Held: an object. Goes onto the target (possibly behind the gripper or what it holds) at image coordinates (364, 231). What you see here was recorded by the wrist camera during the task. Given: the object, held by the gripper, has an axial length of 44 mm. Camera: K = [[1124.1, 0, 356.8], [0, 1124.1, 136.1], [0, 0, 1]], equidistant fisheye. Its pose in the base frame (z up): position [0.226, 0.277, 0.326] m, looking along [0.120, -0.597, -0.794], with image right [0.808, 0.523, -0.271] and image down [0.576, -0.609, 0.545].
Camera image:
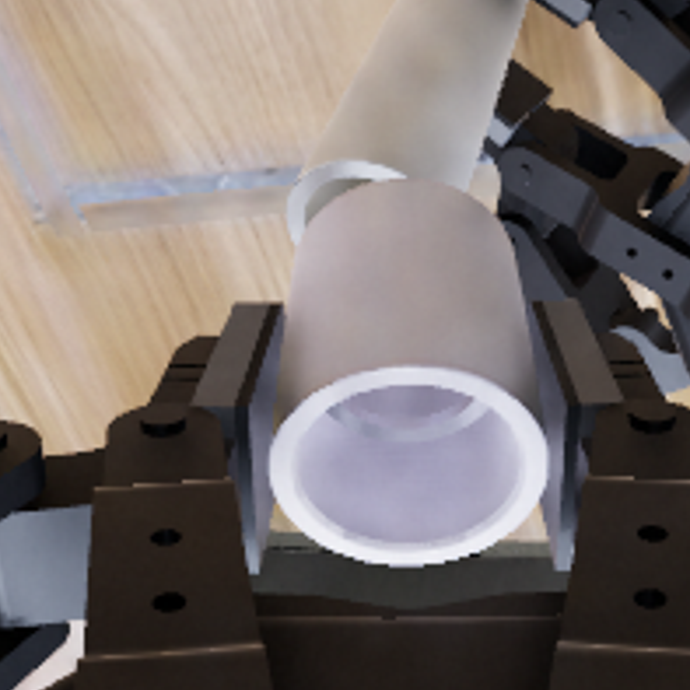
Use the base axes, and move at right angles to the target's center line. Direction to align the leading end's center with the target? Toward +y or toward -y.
-y

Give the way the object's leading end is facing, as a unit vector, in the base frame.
[-0.13, -0.25, -0.96]
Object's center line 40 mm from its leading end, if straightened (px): (328,473)

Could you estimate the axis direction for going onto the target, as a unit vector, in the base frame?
[0.00, 0.00, -1.00]

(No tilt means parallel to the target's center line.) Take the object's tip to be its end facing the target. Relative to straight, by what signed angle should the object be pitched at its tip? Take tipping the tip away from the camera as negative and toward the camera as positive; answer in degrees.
+12°

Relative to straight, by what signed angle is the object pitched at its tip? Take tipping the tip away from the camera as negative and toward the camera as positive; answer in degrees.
-12°

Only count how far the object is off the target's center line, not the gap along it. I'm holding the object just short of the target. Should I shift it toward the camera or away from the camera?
I should shift it away from the camera.

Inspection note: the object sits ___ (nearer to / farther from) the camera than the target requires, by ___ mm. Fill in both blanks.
Nearer to, 3.1 mm

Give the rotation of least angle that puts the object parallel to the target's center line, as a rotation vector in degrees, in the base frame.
[14, -8, 0]

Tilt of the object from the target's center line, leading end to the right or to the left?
Left

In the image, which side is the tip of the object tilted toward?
Left
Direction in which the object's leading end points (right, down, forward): [0.02, -0.45, 0.89]
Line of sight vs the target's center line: 42°
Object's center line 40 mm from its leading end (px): (408,453)
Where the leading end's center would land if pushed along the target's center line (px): (418,237)
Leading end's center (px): (404,273)

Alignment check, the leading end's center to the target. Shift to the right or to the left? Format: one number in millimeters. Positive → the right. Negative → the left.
-8.3
